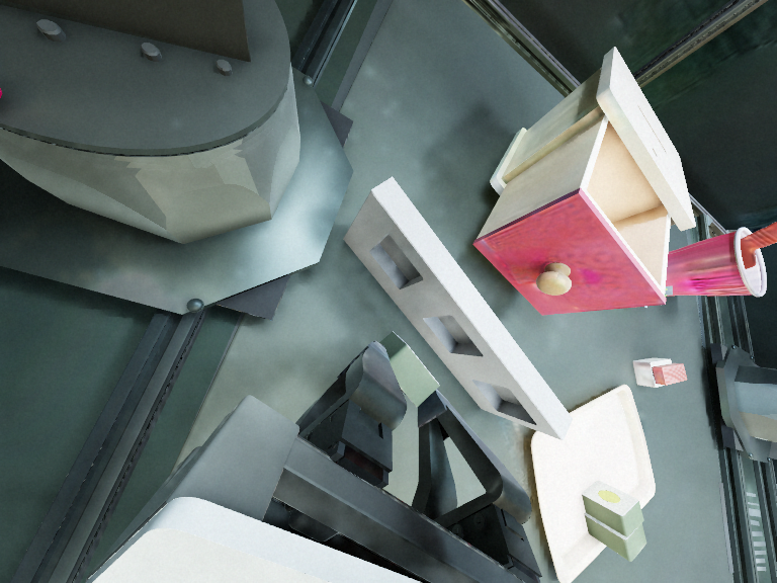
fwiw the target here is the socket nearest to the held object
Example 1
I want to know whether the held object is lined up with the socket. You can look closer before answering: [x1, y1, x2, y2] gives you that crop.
[370, 240, 530, 400]
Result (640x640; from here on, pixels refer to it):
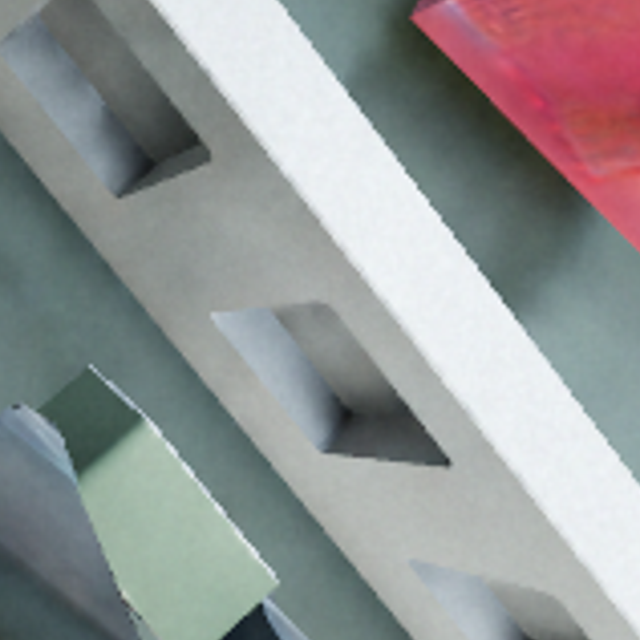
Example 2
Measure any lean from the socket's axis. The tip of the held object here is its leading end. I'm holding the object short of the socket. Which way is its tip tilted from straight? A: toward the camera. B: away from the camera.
A
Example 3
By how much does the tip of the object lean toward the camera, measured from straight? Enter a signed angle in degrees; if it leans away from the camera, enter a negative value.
14°
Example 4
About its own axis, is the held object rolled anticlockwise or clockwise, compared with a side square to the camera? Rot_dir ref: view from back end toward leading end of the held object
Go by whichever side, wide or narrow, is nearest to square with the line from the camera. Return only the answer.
Clockwise
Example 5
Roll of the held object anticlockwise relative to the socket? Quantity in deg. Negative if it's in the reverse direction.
-5
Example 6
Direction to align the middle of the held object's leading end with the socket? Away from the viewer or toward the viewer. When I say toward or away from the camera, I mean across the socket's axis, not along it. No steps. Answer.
Away
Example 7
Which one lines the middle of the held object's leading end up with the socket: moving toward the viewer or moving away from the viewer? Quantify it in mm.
9.1 mm away
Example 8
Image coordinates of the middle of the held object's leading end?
(178, 464)
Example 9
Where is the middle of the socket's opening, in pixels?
(322, 385)
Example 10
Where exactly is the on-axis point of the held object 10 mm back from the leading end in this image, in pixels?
(135, 502)
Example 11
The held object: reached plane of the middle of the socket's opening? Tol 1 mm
No
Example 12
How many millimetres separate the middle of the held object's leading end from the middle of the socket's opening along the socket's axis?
34.7 mm
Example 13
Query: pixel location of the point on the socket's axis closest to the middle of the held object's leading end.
(214, 517)
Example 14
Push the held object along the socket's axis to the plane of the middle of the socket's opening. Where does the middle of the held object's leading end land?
(292, 332)
